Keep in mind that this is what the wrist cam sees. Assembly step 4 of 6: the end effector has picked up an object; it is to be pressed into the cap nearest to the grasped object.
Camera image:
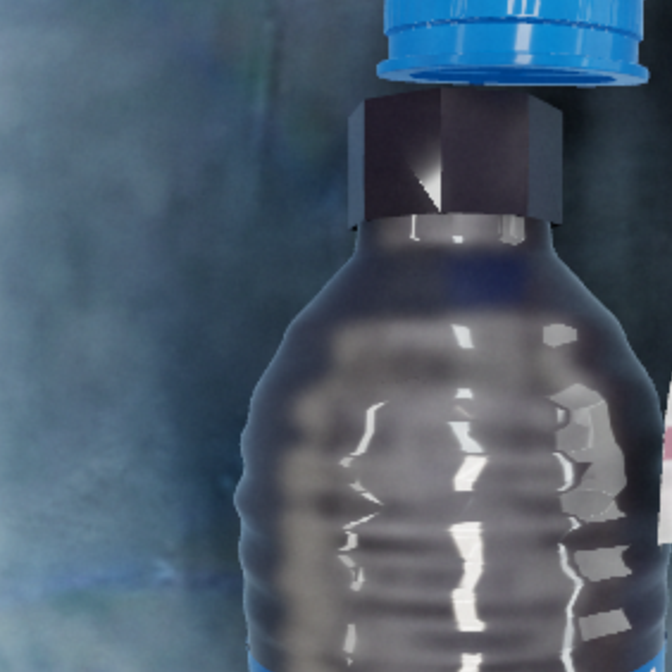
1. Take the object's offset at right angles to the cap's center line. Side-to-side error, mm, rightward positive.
-7.0 mm
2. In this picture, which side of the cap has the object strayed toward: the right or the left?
It has strayed toward the left.
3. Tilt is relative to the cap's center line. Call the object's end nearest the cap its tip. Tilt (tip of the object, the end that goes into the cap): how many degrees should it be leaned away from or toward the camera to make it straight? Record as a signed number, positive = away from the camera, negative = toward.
-11°
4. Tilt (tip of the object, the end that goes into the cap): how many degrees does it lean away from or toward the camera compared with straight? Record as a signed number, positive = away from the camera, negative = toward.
11°
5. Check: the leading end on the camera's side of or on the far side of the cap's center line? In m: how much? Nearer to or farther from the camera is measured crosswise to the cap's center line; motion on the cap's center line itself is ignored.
Unclear from this view: probably between 0.0050 m to the camera's side and 0.0100 m to the far side. I'd look again from closer, or from another side.
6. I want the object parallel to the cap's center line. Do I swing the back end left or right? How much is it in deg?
Left, 1°
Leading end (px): (454, 112)
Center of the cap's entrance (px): (512, 76)
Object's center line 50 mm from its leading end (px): (455, 500)
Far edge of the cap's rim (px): (509, 83)
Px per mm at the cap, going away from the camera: 0.7
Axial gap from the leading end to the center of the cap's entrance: 0.0047 m
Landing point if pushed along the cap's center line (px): (454, 76)
